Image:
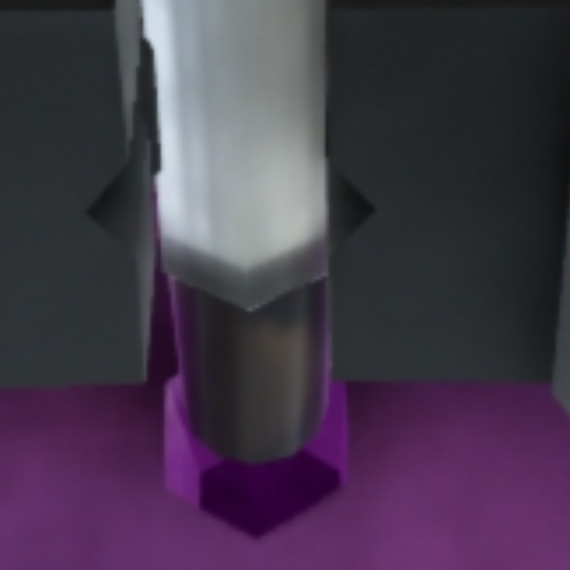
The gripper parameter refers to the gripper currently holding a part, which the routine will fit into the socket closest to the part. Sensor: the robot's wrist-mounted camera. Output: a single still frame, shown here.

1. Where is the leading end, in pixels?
[256, 416]
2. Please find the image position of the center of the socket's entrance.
[256, 432]
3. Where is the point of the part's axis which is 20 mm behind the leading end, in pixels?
[245, 120]
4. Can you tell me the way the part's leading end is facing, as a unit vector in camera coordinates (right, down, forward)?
[-0.02, 0.76, 0.66]
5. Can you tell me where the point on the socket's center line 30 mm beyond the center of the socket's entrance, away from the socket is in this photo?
[232, 295]
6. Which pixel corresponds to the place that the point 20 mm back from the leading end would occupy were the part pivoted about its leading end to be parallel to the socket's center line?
[241, 328]
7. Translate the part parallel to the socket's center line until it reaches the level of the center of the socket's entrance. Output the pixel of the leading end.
[258, 429]
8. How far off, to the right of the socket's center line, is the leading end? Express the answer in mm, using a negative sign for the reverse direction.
0
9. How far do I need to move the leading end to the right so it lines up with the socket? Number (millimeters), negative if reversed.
0
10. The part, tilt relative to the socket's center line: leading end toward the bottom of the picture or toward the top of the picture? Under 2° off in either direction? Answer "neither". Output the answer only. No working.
Down
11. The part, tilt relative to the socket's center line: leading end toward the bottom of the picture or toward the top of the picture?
Down
